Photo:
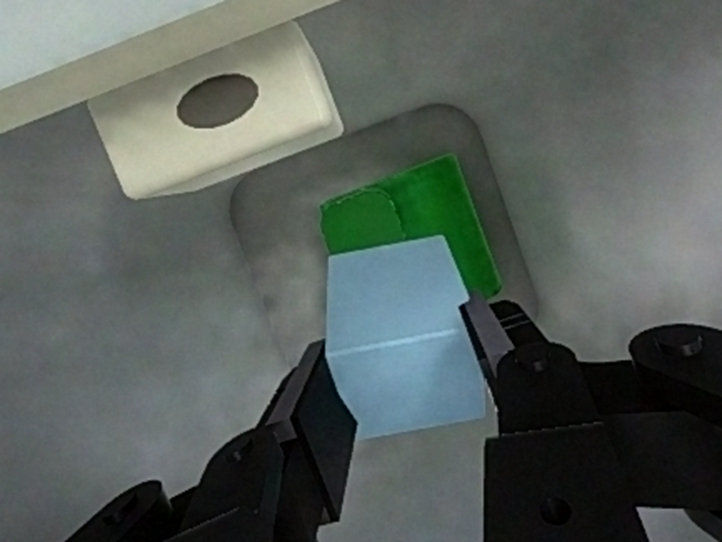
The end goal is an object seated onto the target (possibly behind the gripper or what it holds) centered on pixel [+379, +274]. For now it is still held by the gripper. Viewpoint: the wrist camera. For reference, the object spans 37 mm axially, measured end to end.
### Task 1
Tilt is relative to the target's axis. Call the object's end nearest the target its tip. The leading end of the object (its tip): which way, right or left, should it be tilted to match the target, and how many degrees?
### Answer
Right, 4°
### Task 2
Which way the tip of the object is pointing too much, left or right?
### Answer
It points too much to the left.
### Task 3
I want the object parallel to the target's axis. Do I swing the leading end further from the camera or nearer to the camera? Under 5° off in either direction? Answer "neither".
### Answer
further
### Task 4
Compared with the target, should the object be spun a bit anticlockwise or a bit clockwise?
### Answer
anticlockwise
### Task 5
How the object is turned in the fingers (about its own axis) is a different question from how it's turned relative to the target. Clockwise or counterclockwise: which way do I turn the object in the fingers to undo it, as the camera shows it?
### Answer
counterclockwise
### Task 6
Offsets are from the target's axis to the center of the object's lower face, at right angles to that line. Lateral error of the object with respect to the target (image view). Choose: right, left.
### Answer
Right
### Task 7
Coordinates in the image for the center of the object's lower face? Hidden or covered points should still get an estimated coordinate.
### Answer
[393, 287]
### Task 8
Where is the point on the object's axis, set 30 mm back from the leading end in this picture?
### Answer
[407, 365]
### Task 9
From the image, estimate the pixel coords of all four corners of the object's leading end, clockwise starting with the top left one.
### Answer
[327, 254], [443, 233], [451, 315], [350, 333]
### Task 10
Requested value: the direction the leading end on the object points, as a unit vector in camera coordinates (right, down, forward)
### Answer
[-0.08, -0.49, 0.87]
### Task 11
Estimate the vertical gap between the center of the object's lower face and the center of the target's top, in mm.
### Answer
17 mm
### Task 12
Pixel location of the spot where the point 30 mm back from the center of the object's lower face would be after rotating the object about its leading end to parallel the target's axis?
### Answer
[398, 323]
